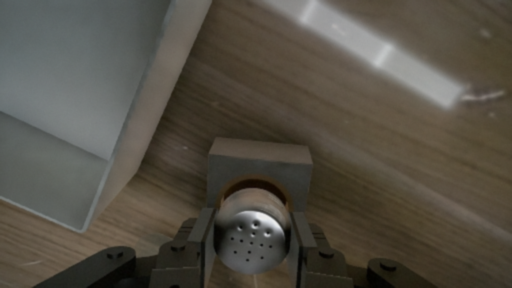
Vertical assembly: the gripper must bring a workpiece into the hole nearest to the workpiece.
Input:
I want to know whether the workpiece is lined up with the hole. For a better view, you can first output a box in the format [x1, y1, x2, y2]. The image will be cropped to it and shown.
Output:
[180, 120, 330, 270]
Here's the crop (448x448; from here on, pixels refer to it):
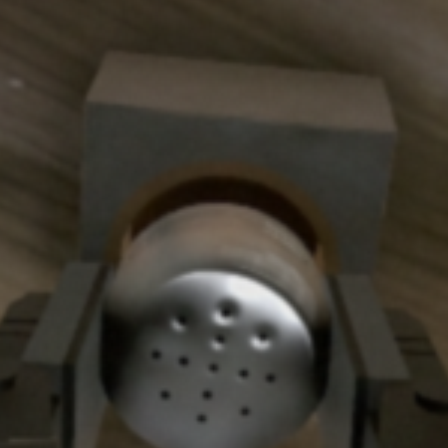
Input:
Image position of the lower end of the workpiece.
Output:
(217,304)
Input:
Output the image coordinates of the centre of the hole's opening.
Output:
(221,266)
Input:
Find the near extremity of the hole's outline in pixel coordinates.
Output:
(229,175)
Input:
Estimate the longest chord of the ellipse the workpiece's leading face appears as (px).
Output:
212
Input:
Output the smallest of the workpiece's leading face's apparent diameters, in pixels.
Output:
197
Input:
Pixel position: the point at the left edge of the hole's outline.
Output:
(121,257)
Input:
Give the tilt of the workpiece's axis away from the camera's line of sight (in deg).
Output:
24
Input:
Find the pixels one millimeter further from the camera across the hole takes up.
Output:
4.9
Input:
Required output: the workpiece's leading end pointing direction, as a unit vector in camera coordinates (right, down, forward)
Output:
[0.02, -0.20, 0.98]
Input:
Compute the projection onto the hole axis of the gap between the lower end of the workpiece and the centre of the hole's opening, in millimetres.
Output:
17.0
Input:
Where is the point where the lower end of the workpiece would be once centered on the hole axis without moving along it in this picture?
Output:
(216,323)
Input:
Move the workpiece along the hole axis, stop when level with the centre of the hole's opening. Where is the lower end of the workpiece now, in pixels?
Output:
(222,248)
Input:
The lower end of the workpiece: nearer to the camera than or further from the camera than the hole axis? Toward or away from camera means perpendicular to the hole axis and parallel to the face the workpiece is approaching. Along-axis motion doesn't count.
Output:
Nearer
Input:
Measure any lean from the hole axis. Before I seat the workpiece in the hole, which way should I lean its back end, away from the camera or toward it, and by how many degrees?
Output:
Away from the camera, by 10 degrees.
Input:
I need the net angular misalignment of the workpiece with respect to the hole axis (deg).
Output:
10
